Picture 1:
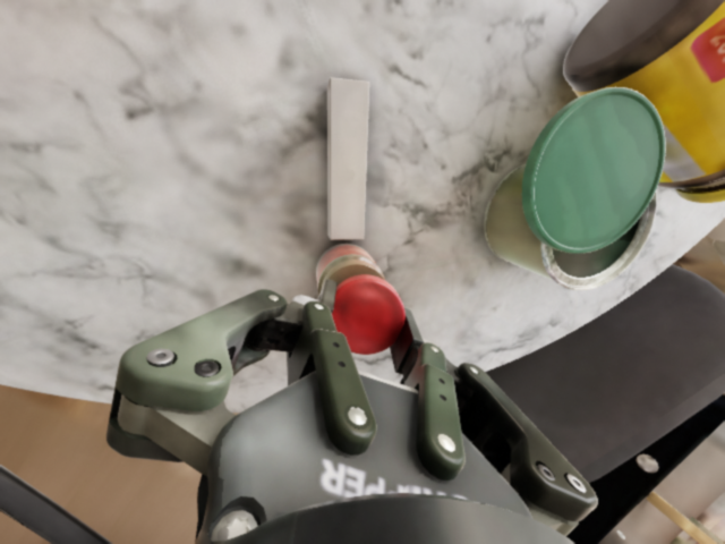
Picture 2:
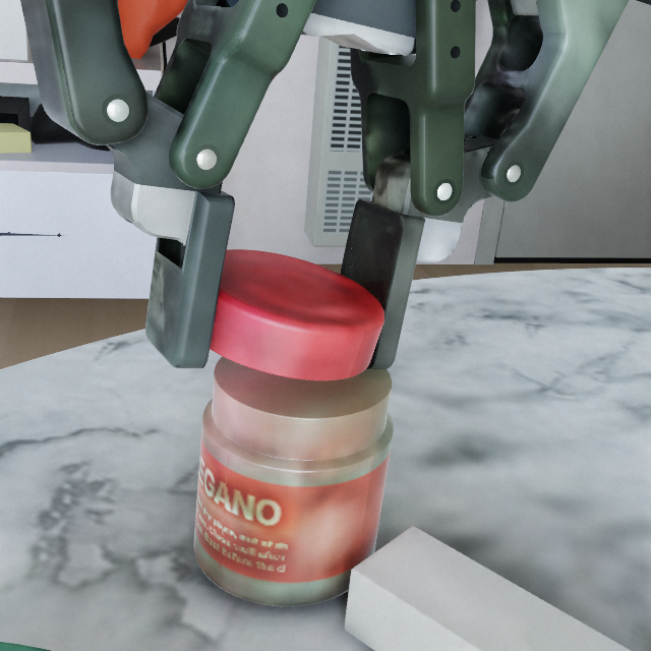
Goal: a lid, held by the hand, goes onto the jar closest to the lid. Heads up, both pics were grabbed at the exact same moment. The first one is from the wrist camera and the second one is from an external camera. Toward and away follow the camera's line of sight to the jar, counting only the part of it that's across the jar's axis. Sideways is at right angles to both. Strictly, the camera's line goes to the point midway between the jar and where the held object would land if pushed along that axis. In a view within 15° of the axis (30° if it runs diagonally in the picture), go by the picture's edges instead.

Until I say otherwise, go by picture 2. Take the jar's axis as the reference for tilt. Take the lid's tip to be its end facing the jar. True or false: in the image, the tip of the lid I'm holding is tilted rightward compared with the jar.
False
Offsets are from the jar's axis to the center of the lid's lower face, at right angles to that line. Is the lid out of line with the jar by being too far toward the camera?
No
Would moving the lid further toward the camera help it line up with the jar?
Yes
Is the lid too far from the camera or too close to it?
Too far from the camera, by 0.8 mm.
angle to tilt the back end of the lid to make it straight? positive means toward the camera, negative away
+2°
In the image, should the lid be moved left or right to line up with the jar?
Right
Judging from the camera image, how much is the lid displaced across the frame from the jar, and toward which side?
6.8 mm toward the left
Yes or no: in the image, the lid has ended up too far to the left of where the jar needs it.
Yes
